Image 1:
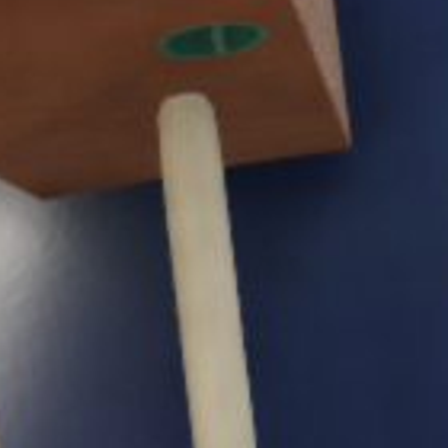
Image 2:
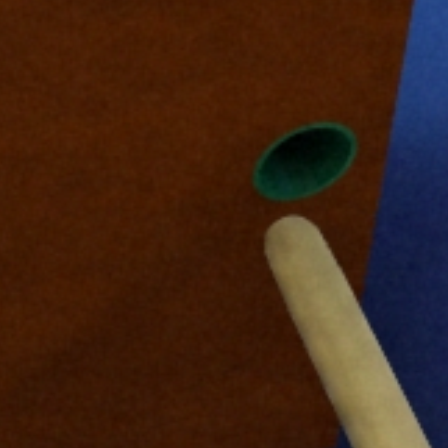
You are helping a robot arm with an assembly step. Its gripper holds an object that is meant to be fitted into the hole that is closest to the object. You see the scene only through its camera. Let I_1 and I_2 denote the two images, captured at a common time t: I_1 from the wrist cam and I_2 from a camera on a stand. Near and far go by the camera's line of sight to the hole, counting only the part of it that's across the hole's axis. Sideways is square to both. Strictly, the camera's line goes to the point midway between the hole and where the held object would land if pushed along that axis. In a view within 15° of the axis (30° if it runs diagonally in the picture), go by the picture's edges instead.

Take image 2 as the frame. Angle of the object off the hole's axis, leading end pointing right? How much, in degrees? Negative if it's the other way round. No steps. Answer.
0.0
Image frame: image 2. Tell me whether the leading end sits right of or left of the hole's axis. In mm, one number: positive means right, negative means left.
-3.5
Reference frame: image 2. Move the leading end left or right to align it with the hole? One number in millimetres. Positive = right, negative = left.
3.5
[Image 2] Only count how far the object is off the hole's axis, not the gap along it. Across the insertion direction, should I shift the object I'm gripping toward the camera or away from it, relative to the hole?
I should shift it toward the camera.
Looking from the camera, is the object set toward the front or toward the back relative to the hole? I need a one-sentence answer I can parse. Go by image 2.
It is set toward the back.
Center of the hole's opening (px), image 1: [212, 40]
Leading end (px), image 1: [184, 99]
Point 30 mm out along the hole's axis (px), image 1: [256, 390]
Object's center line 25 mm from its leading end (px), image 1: [217, 387]
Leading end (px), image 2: [286, 230]
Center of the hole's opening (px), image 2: [305, 162]
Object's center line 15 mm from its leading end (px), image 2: [362, 388]
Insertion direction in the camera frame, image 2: [-0.30, -0.78, 0.55]
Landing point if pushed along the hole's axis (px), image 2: [266, 189]
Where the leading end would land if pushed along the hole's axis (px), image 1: [178, 54]
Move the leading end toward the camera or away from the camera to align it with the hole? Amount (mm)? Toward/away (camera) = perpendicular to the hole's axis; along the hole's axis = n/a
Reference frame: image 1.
Toward, 2.4 mm
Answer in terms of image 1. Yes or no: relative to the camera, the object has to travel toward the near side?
Yes
